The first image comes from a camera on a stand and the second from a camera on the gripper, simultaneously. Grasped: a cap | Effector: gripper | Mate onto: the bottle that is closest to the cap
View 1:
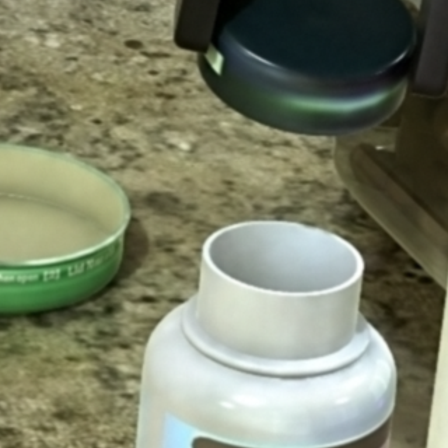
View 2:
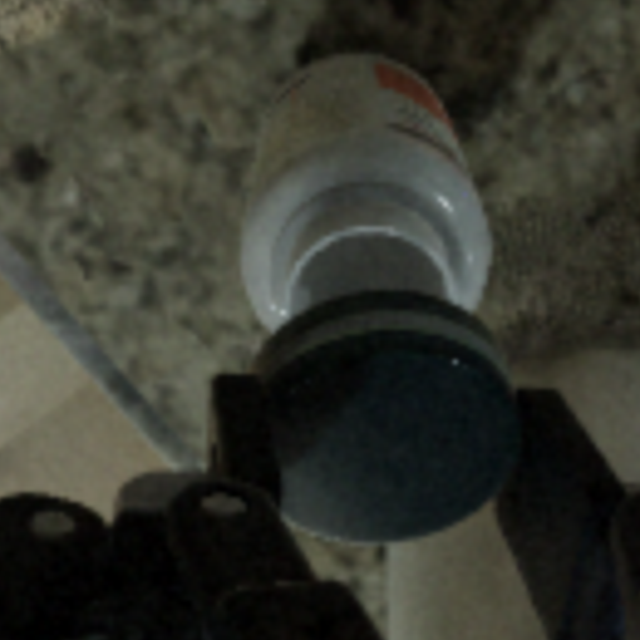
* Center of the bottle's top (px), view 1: (283, 257)
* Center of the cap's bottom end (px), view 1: (301, 71)
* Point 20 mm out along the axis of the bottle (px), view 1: (293, 164)
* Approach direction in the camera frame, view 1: [-0.12, 0.86, 0.50]
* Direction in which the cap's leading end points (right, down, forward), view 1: [-0.19, 0.72, 0.67]
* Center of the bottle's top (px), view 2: (370, 307)
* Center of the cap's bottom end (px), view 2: (377, 394)
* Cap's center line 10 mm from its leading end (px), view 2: (382, 441)
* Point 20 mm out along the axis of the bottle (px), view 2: (374, 358)
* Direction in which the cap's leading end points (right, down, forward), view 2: [0.08, -0.57, 0.82]
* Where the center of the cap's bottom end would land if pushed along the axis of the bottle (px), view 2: (369, 291)
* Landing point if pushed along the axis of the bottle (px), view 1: (281, 249)
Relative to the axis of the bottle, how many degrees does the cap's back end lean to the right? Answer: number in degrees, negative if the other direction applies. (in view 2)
1
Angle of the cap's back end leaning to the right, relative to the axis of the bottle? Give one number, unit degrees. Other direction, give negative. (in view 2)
1
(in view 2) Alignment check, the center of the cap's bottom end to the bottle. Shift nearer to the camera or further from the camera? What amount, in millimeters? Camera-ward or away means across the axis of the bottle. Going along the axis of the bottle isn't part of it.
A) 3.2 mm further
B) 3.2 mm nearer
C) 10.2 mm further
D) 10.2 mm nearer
A
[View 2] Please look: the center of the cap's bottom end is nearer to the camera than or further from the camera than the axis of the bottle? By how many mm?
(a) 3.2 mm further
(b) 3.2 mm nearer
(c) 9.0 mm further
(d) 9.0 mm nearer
b
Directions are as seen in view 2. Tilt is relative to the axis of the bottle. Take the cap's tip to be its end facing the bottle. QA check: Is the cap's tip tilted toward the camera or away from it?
The tip is tilted 14° toward the camera.
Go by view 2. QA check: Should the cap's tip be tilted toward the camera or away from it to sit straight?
The tip should be tilted 14° away from the camera.
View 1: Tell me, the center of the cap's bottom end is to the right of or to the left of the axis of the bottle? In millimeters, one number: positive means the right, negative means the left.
-0.6
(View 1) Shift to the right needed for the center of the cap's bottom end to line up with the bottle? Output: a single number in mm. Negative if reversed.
0.6
